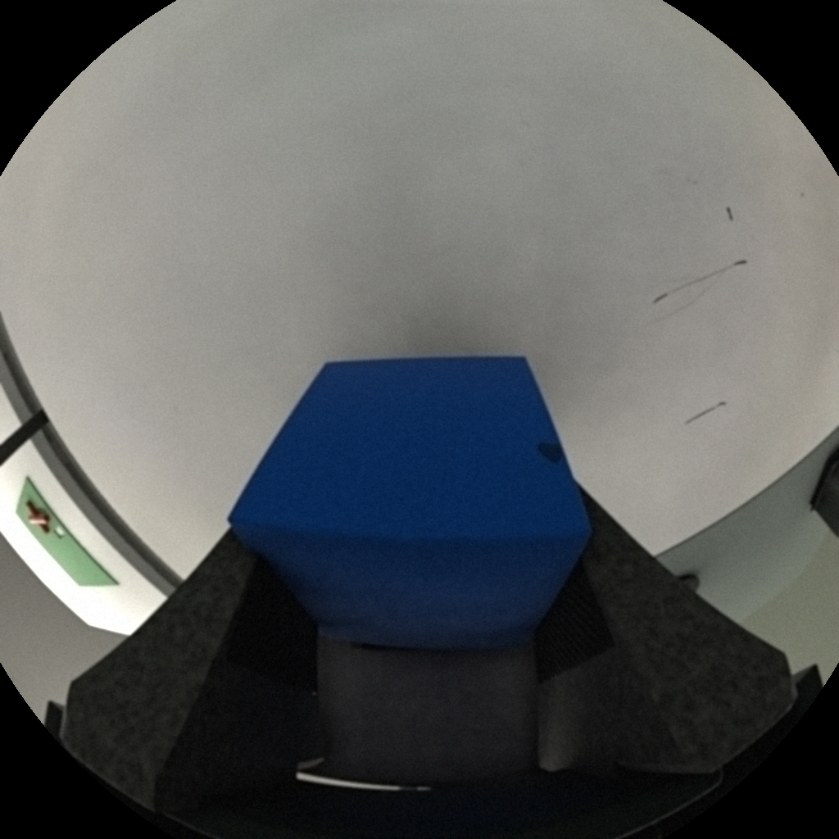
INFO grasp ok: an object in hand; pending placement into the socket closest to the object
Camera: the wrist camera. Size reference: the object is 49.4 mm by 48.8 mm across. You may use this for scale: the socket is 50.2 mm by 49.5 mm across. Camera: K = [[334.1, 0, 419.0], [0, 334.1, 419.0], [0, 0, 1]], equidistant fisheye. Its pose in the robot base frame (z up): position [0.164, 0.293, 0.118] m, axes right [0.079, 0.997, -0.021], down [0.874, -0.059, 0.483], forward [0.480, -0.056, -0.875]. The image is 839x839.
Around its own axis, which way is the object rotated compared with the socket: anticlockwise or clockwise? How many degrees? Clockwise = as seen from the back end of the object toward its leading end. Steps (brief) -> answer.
Across its leading end, its midline runs from (343, 558) to (516, 563)
Matched to the socket, that would run from (342, 563) to (515, 558)
So it's rolled about 4° clockwise
Answer: clockwise, 4 degrees
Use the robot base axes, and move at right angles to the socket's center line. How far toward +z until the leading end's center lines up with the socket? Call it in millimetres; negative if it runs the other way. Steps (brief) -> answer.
Move to the right ≈ 2.1 mm, along [0.00, 1.00, -0.07]
Move further from the camera ≈ 5.2 mm, along [0.00, -0.07, -1.00]
z: 2.1 × -0.07 + 5.2 × -1.0 = -5.3 mm
Answer: -5.3
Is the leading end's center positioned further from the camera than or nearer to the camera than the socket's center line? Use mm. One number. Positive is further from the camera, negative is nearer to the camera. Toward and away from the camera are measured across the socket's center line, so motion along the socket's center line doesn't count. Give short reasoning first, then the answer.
Leading end at (428, 564), socket at (436, 579)
Gap along the axis ≈ 16.1 mm
Pushed straight in, it lands at (431, 593)
Its miss has a component of 13.4 px nearer to the camera
Scale that way ≈ 2.57 px/mm
Offset = 13.4 / 2.57 = 5.2 mm
Answer: -5.2
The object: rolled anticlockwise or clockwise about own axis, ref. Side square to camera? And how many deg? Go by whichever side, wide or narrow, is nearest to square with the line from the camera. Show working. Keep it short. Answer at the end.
Across its leading end, its midline runs from (343, 558) to (516, 563)
Square to the camera, that would run from (341, 570) to (514, 551)
So it's rolled about 9° clockwise
Answer: clockwise, 9 degrees
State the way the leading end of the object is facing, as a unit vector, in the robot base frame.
[0.99, -0.01, -0.11]
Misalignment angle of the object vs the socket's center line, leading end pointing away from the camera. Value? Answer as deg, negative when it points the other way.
6
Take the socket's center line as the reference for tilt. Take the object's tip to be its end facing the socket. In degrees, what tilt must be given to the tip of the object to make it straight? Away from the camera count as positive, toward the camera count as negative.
-6°
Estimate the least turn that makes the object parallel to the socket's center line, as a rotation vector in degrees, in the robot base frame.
[0, -6, 0]
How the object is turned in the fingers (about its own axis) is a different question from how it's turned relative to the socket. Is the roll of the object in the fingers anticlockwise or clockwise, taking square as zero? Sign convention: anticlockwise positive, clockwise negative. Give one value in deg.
-7
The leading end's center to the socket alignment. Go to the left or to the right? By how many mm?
right, 2.1 mm
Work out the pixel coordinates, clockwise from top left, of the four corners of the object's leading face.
(360, 496), (508, 497), (523, 647), (323, 637)
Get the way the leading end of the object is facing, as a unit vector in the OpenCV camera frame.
[0.07, 0.81, 0.58]
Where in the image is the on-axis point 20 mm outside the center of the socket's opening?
(433, 540)
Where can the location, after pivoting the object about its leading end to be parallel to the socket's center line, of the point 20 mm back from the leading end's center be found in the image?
(422, 514)
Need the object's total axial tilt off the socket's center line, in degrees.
6 degrees
